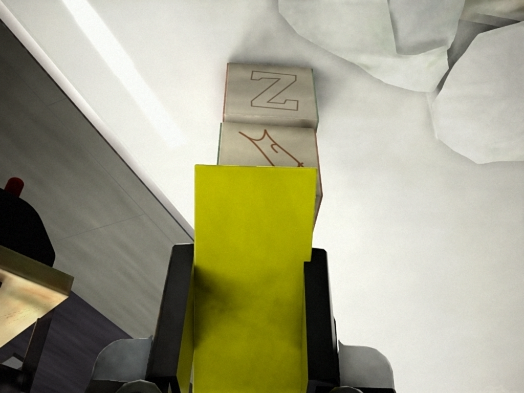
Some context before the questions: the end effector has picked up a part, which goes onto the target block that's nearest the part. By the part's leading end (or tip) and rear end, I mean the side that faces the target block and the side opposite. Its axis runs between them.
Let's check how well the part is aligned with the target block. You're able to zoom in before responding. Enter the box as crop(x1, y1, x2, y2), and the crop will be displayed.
crop(90, 143, 340, 393)
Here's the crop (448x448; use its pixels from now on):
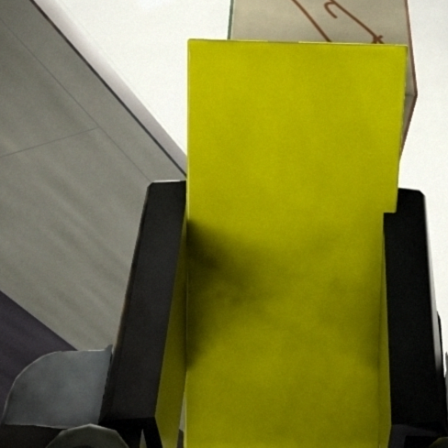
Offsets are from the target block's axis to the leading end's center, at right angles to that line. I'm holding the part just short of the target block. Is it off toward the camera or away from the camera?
It's off toward the camera.
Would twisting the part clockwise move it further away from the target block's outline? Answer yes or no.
No
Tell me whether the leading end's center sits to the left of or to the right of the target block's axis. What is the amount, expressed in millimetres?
left, 3.2 mm
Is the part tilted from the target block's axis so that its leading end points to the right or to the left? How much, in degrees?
right, 1°
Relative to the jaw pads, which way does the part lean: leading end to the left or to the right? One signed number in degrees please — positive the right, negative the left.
-1
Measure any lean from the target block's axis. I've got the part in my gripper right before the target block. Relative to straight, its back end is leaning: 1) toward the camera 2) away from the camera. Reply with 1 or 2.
1
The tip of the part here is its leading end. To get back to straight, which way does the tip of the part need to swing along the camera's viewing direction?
Toward the camera
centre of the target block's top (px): [312, 149]
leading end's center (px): [292, 202]
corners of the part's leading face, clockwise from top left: [187, 36], [408, 44], [372, 329], [202, 324]
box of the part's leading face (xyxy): [187, 36, 408, 329]
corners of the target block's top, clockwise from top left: [221, 81], [420, 94], [390, 206], [217, 197]
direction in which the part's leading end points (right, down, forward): [0.01, -0.61, 0.79]
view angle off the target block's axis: 51°
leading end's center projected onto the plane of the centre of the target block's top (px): [293, 140]
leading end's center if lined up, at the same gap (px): [312, 210]
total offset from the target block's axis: 3.9 mm
